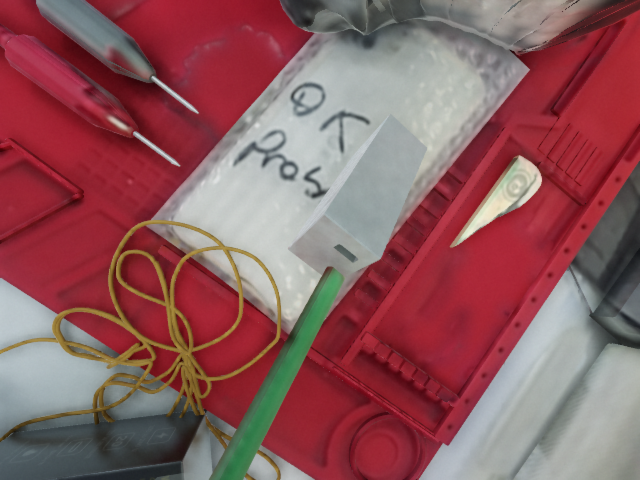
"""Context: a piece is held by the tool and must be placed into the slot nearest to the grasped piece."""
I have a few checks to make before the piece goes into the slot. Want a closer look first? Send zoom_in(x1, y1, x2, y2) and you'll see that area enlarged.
zoom_in(270, 200, 390, 320)
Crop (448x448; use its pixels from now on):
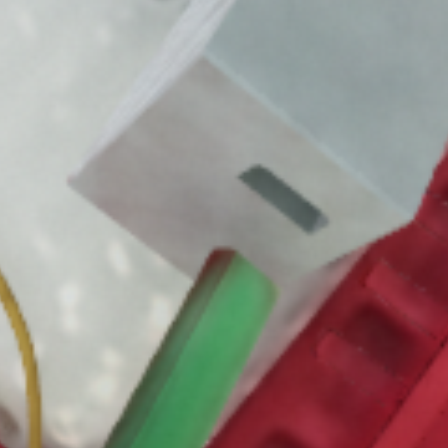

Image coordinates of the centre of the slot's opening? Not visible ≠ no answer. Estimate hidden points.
[285, 199]

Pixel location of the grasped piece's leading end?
[257, 264]

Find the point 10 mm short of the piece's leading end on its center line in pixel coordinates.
[204, 363]

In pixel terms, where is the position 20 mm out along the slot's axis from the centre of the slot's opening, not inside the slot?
[171, 416]

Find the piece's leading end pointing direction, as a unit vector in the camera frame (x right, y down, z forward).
[0.44, -0.68, 0.58]

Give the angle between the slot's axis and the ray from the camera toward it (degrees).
55

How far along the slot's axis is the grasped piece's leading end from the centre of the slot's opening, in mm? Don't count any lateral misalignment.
2.9 mm

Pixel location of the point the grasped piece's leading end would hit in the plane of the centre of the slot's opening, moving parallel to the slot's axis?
[270, 238]

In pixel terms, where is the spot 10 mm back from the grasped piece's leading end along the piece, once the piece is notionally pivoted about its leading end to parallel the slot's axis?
[204, 365]

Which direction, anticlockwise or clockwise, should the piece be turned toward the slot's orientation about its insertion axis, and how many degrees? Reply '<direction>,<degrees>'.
anticlockwise,25

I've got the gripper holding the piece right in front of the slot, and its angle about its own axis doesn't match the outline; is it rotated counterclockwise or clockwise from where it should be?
It's rotated 25° clockwise from where it should be.

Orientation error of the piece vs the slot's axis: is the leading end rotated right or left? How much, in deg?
0 deg

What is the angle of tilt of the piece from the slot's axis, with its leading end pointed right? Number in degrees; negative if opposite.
0

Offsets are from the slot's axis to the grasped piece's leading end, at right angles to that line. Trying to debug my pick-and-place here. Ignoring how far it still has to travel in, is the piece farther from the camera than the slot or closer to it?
Farther

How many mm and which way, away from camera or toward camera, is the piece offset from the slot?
6.0 mm away from the camera.

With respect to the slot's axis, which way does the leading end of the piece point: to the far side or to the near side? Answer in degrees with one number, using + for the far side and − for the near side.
1

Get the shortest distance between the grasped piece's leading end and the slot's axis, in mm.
6.0
